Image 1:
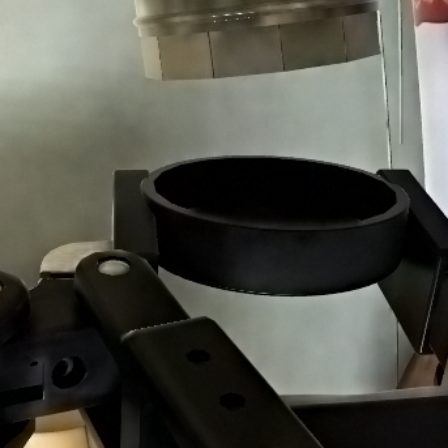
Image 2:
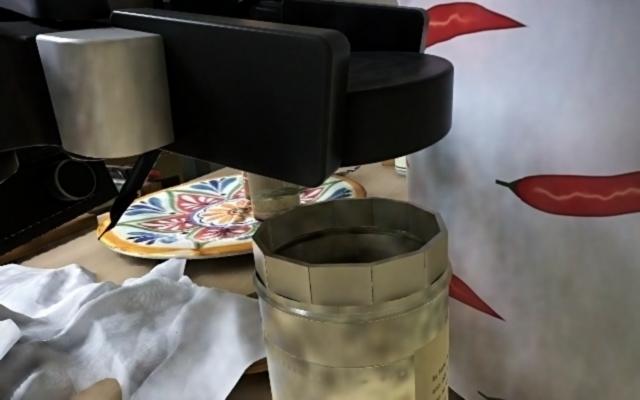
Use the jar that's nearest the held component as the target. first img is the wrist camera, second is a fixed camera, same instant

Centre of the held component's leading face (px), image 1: x=275, y=187
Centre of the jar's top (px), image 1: x=264, y=62
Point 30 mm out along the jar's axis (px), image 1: x=280, y=219
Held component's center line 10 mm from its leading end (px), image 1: x=272, y=237
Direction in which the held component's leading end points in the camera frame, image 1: [0.02, -0.98, -0.22]
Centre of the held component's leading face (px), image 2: x=329, y=125
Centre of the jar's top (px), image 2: x=347, y=225
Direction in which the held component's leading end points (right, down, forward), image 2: [0.08, 0.89, 0.44]
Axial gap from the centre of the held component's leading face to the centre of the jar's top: 23.1 mm
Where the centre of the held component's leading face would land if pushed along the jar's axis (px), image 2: x=337, y=225
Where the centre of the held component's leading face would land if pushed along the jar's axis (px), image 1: x=262, y=63
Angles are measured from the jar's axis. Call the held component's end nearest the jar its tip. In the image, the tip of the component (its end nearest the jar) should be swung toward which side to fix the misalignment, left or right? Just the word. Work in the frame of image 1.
left
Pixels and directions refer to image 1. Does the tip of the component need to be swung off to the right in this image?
No.
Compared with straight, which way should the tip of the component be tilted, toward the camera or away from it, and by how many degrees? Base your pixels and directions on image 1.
Away from the camera, 3°
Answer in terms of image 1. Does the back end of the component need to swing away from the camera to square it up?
No
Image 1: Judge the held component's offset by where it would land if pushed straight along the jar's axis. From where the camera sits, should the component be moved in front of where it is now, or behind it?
behind
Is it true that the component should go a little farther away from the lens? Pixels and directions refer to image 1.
Yes
